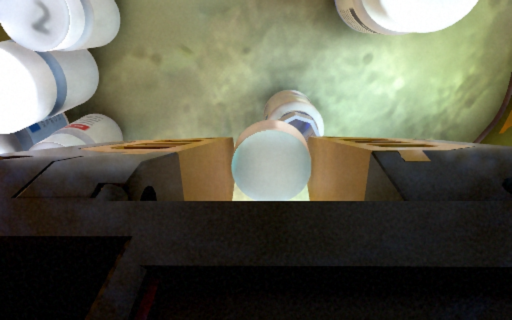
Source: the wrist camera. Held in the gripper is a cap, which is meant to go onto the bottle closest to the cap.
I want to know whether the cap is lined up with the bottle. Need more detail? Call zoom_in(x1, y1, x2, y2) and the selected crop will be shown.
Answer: zoom_in(190, 80, 370, 260)
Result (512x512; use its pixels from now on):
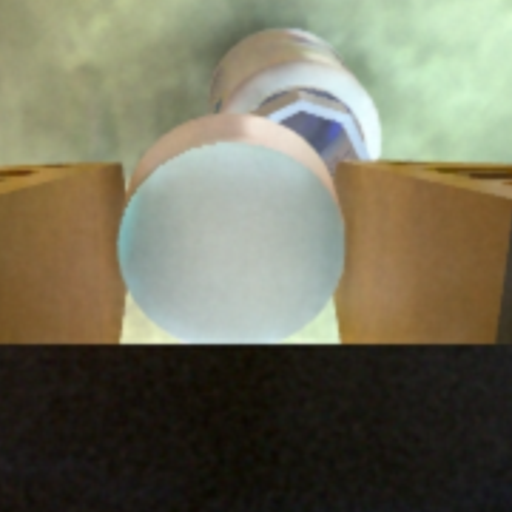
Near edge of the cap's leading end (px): (204, 114)
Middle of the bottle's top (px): (305, 166)
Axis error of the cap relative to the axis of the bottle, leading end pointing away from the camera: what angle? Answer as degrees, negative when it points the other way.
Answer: -2
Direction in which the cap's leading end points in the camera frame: [0.03, -0.38, 0.93]
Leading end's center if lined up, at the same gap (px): (332, 241)
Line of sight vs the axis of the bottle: 18°
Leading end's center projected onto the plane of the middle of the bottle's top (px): (222, 144)
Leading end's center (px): (230, 214)
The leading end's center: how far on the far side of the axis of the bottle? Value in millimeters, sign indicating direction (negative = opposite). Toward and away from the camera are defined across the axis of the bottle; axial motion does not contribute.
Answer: -6
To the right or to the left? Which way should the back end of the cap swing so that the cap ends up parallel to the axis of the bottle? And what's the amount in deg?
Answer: Right, 2°
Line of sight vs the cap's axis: 21°
